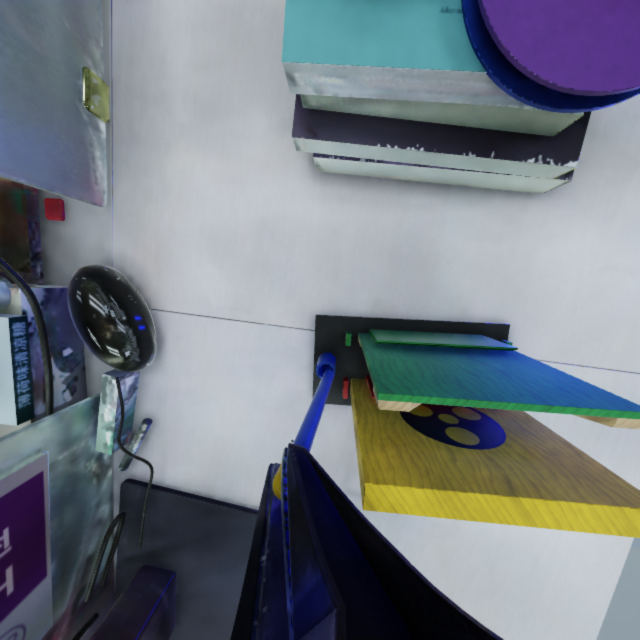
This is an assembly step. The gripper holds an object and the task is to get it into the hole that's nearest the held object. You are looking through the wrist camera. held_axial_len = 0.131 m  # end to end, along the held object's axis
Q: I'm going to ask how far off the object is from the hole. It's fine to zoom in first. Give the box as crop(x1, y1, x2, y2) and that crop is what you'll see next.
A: crop(270, 330, 370, 430)
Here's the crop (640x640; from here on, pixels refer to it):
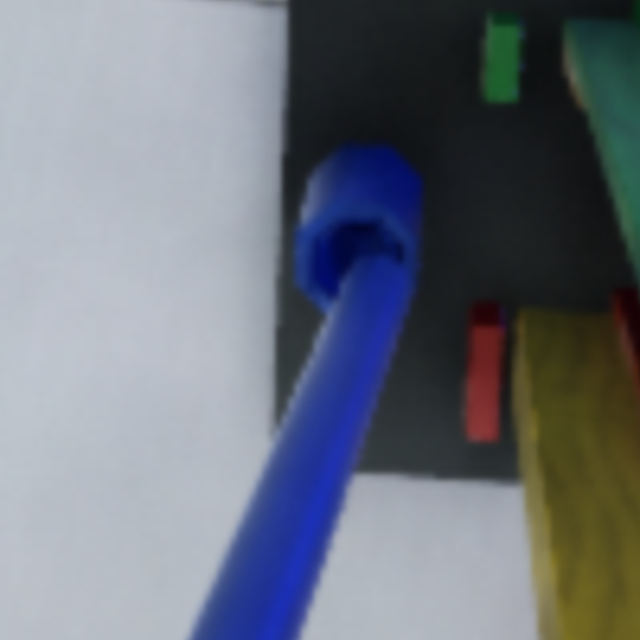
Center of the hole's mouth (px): (356, 261)
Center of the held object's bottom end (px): (381, 277)
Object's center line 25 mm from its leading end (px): (353, 351)
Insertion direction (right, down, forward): [0.07, -0.14, 0.99]
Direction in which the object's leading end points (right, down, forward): [0.18, -0.16, 0.97]
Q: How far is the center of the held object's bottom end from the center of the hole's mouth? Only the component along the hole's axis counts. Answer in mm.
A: Hard to tell from this far: roughly 0 to 19 mm. A closer look would help.
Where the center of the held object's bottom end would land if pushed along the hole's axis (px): (382, 269)
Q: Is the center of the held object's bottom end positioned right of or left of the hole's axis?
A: Right
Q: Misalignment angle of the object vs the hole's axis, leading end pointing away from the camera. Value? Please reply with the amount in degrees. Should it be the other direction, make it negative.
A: -2
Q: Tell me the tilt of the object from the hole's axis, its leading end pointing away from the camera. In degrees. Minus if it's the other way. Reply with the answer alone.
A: -2
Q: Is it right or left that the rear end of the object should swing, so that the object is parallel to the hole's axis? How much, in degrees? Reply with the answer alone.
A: 6° right
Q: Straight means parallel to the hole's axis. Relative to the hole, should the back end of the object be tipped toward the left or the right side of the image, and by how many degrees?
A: Toward the right side, 6 degrees
